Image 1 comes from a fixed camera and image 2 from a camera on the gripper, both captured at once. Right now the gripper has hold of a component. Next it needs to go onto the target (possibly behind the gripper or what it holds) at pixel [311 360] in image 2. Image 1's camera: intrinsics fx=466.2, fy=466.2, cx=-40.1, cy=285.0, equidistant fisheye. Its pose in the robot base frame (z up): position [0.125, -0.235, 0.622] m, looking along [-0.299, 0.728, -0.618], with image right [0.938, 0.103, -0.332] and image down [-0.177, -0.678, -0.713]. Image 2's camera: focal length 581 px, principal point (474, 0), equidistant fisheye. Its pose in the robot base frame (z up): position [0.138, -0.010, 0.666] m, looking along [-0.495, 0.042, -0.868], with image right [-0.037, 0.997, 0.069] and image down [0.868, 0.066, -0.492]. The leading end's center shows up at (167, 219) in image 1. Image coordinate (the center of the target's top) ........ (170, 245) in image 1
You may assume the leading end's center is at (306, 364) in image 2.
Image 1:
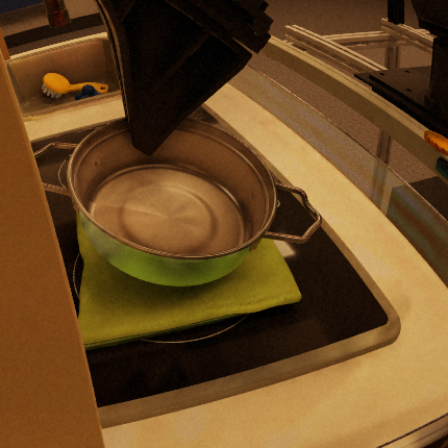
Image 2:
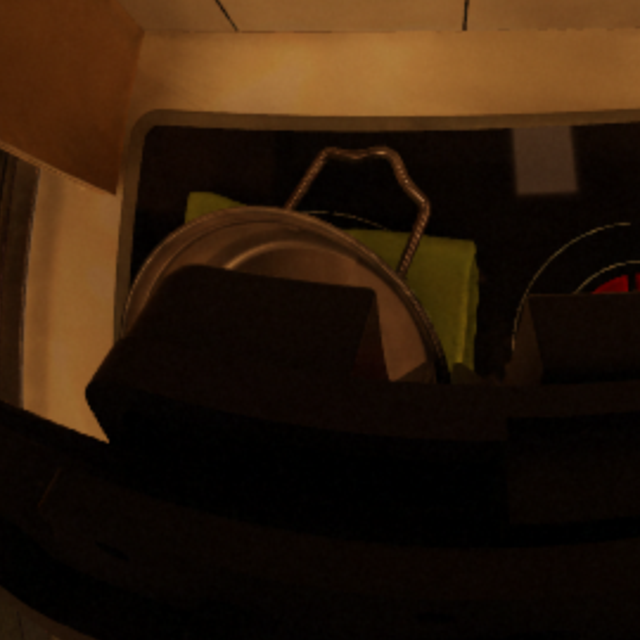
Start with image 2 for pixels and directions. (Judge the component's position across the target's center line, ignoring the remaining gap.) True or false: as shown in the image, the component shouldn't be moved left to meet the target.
False

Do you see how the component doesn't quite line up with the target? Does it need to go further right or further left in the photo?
It needs to go further left.

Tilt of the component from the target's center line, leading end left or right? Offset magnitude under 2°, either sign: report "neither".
Right

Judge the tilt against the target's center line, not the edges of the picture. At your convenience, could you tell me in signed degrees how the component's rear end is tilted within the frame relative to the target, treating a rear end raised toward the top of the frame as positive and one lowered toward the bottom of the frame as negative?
-8°

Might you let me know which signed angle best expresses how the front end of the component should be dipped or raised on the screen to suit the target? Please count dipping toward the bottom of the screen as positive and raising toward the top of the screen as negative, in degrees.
+8°
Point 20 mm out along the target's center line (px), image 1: (168, 214)
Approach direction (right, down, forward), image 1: [0.33, 0.71, 0.62]
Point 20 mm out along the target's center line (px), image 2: (298, 366)
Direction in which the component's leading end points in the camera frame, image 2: [0.12, 0.37, 0.92]
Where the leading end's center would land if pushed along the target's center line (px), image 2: (316, 359)
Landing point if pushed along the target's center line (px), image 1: (169, 244)

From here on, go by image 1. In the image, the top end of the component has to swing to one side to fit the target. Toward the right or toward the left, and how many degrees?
Toward the left, 10°

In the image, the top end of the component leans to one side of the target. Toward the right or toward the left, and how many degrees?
Toward the right, 10°

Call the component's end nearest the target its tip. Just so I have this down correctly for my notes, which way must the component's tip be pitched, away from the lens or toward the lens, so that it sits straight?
Toward

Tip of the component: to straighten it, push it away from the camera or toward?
Toward
